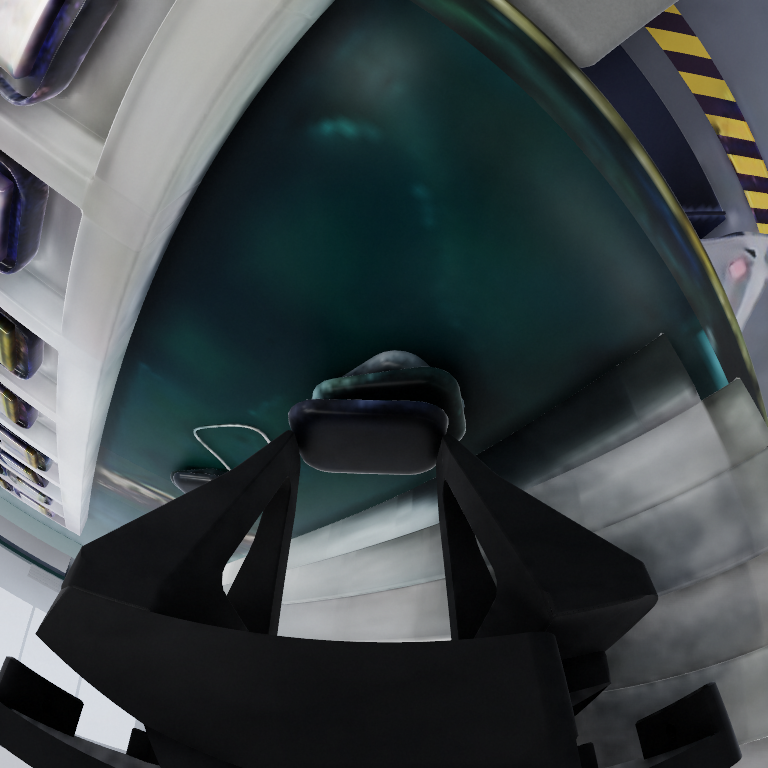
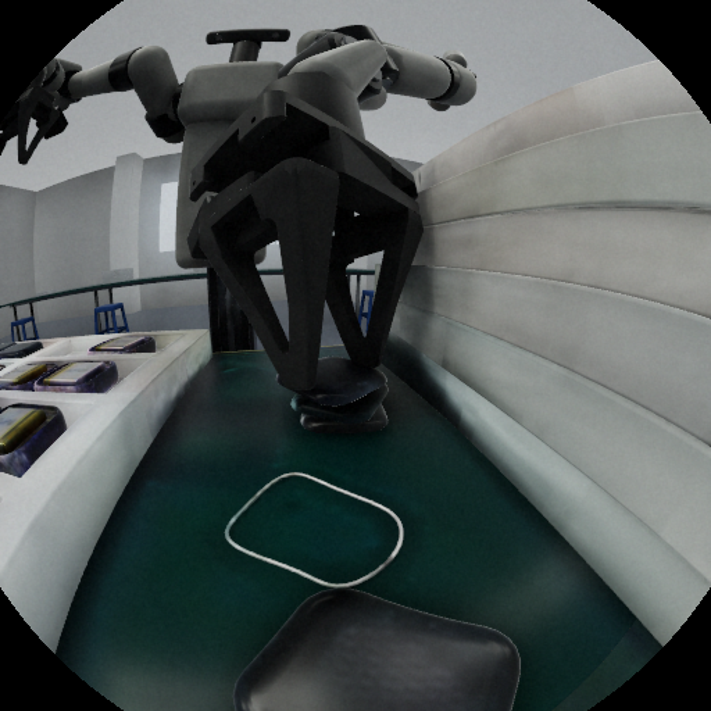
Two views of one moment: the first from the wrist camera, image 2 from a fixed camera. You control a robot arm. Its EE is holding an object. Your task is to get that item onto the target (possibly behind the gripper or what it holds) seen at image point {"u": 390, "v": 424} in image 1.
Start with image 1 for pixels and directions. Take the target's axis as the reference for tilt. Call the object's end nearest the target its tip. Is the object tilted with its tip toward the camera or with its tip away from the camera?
It's tilted 3° with its tip toward the camera.
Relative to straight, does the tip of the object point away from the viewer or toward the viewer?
toward
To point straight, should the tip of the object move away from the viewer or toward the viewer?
away
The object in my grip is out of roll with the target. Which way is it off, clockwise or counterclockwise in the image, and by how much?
Clockwise, by 15°.
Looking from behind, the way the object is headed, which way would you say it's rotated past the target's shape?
Clockwise.
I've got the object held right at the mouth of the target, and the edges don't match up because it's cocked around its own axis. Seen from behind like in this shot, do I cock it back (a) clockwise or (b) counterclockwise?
b
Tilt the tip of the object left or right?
Right
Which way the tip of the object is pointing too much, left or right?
It points too much to the left.
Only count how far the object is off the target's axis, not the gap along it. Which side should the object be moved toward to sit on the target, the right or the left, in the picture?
right
